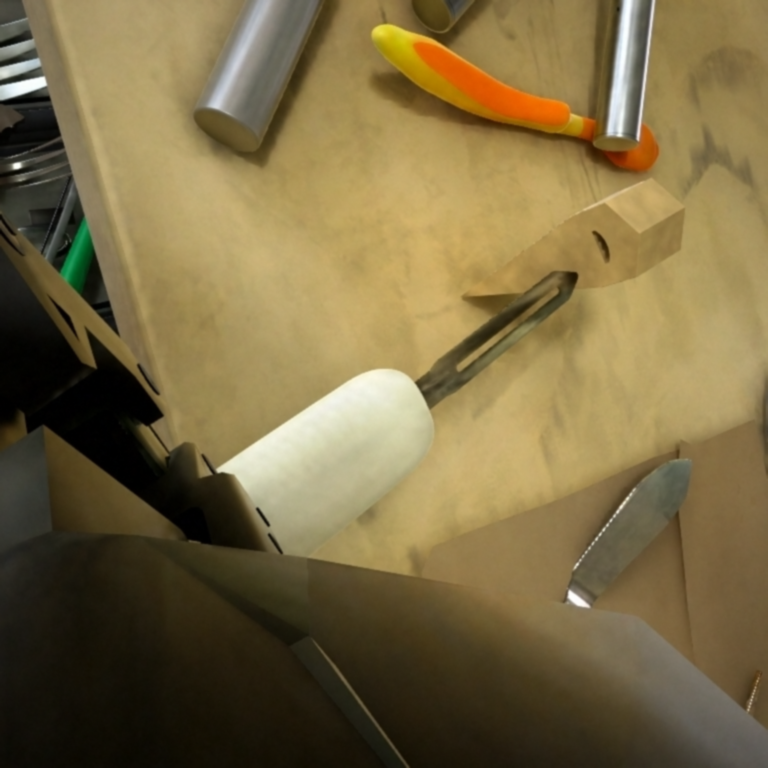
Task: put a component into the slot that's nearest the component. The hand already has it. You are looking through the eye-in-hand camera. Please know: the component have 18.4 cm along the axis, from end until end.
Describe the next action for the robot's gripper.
Swing the component's tail end 5° toward the top of the picture and 4° toward the viewer, pivoting on its leading end. Move the component 0.34 cm toward the top of the picture and 0.74 cm toward the viewer. Then guide it straight in.

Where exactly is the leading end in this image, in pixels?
(577, 274)

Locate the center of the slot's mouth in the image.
(602, 246)

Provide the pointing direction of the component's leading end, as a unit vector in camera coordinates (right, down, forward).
[0.73, -0.52, 0.45]

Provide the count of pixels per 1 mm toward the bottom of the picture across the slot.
3.4

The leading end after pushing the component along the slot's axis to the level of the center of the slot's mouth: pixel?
(591, 266)
